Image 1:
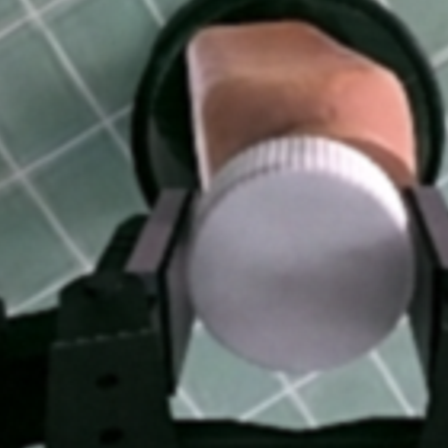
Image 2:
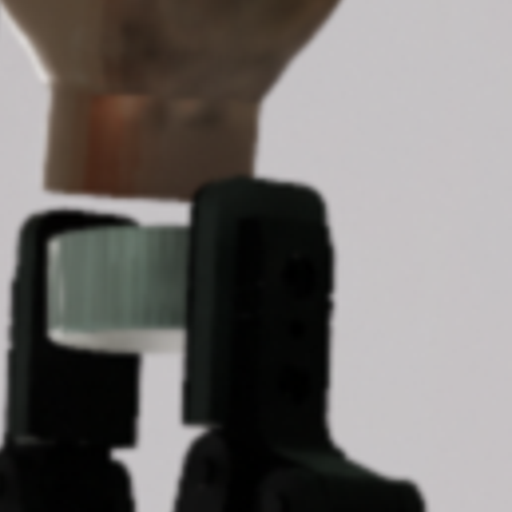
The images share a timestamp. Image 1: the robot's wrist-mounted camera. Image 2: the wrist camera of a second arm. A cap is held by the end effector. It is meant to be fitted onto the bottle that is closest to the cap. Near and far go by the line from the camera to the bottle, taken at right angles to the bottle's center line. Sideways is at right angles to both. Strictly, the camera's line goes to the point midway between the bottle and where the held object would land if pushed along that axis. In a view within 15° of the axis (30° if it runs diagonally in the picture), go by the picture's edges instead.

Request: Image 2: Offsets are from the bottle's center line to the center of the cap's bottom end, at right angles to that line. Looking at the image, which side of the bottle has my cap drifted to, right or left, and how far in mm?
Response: Right, 5.6 mm

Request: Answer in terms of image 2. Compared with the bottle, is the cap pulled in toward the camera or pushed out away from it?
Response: Pulled in

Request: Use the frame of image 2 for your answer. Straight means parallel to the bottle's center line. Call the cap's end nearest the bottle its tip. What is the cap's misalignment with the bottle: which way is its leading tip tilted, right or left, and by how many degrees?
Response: Left, 3 degrees

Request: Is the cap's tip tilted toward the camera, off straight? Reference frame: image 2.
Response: No.

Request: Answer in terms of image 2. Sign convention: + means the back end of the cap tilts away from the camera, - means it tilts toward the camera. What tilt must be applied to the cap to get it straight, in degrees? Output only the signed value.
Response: +10

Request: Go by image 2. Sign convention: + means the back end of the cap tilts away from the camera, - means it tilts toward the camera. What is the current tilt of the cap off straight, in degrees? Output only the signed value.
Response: -10
